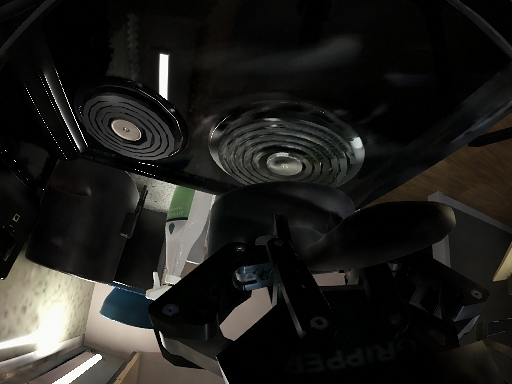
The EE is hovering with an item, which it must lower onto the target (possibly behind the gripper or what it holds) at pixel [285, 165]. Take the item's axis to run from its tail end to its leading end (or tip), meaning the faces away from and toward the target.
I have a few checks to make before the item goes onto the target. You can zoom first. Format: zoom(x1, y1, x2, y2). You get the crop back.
zoom(160, 30, 390, 260)
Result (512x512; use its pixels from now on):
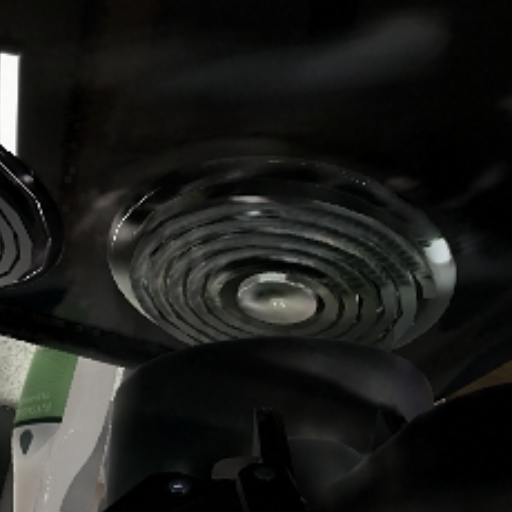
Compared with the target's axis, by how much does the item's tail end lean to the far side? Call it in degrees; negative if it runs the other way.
4
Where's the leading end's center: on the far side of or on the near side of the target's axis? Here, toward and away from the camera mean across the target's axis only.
Far side
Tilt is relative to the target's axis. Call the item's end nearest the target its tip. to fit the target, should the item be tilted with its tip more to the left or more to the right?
right
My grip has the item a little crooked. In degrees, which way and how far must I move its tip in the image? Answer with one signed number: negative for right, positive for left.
-8°
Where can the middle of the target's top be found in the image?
(278, 302)
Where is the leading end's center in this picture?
(272, 392)
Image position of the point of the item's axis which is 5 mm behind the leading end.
(273, 400)
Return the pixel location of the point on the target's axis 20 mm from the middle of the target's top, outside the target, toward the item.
(274, 331)
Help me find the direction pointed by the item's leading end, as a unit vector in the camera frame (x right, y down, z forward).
[0.01, -0.93, 0.37]
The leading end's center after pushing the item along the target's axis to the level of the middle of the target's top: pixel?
(281, 316)
